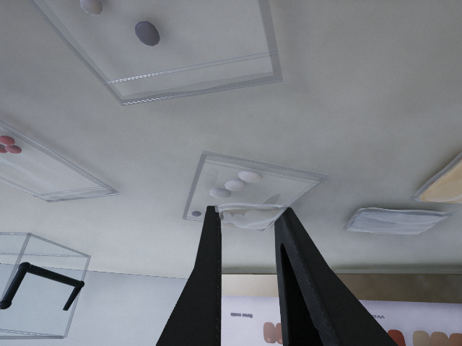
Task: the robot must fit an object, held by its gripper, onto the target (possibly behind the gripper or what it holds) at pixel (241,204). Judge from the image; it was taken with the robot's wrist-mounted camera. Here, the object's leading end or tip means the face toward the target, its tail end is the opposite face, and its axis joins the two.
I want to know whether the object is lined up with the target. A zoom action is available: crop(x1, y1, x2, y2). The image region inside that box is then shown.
crop(150, 40, 410, 300)
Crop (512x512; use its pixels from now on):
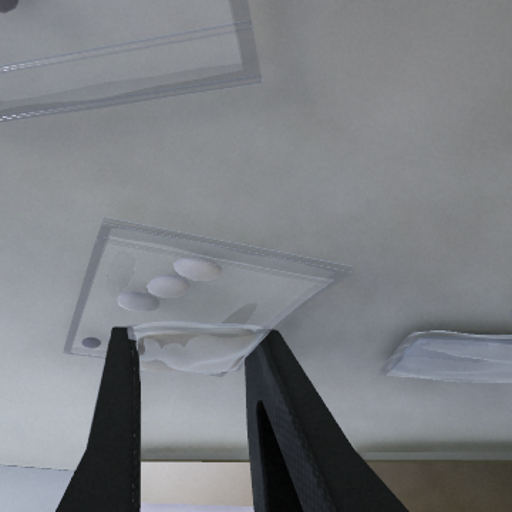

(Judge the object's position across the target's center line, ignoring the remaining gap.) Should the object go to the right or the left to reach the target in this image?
The left

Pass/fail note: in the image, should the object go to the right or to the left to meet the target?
To the left

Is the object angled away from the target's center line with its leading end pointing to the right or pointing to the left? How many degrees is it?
left, 4 degrees

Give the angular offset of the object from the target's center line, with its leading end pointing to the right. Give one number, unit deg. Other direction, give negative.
-4

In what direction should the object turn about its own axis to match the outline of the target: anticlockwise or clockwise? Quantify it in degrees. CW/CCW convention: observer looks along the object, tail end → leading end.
clockwise, 12 degrees

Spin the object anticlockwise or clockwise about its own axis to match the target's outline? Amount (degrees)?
clockwise, 12 degrees

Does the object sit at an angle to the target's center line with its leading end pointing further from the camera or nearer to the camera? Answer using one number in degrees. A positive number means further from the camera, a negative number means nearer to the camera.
-7

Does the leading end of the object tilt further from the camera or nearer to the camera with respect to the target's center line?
nearer

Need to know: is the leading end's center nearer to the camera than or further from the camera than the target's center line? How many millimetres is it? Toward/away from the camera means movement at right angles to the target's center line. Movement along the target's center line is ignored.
nearer, 0.3 mm

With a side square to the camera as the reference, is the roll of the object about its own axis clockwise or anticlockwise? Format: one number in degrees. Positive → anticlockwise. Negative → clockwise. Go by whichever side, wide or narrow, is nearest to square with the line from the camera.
-4

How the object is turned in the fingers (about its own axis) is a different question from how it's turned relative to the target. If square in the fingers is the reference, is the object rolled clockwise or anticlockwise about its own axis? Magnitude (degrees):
anticlockwise, 5 degrees

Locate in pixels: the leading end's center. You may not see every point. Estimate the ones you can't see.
(192, 339)

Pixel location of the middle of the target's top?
(179, 323)

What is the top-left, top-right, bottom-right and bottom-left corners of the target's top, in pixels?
(100, 225), (356, 274), (225, 380), (63, 355)

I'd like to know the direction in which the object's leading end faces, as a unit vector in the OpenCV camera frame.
[0.00, -0.93, 0.36]

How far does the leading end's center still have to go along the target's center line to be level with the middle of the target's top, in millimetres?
3.8 mm

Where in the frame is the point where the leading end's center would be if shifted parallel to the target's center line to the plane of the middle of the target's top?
(193, 323)
